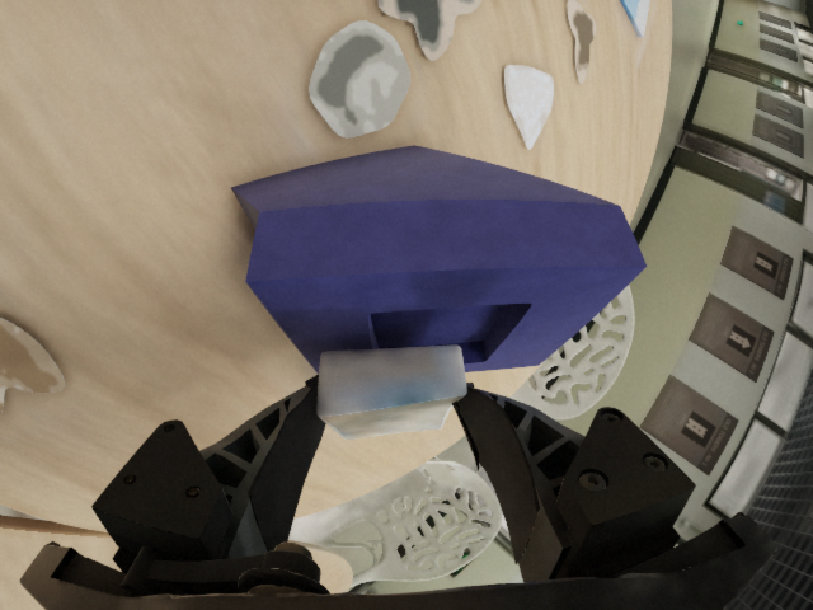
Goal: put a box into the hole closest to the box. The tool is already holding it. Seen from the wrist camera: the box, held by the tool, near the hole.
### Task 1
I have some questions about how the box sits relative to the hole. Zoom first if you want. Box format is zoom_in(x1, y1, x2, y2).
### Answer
zoom_in(210, 150, 650, 590)
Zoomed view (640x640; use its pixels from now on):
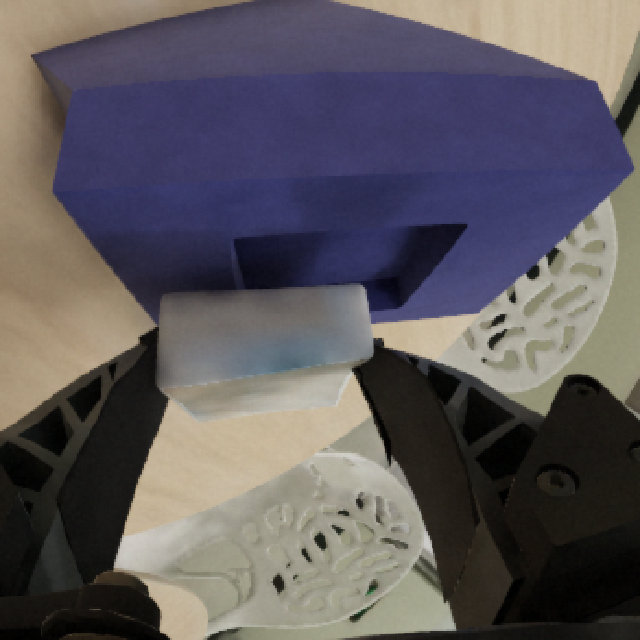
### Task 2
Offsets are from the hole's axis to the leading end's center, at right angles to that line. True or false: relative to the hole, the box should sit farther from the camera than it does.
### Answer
False
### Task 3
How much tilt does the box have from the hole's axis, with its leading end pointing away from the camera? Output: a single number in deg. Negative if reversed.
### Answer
+6
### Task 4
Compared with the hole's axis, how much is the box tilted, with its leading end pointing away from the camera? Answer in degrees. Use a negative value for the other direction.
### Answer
+6
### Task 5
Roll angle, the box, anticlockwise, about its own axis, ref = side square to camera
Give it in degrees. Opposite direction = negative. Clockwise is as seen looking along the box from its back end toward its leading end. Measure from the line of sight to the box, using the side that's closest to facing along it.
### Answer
+1
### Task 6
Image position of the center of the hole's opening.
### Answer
(336, 281)
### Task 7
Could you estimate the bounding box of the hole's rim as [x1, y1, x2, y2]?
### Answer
[224, 222, 470, 320]
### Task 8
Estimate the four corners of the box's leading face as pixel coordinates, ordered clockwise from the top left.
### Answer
(157, 288), (365, 280), (339, 356), (195, 361)
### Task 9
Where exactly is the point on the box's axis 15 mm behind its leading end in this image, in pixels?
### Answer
(266, 378)
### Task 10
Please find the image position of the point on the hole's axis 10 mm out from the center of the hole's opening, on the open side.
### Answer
(340, 317)
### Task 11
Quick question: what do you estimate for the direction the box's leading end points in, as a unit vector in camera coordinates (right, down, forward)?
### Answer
[-0.05, -0.85, 0.52]
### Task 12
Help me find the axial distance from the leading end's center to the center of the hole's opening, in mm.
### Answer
7.4
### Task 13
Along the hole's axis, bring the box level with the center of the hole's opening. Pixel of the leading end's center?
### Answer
(263, 305)
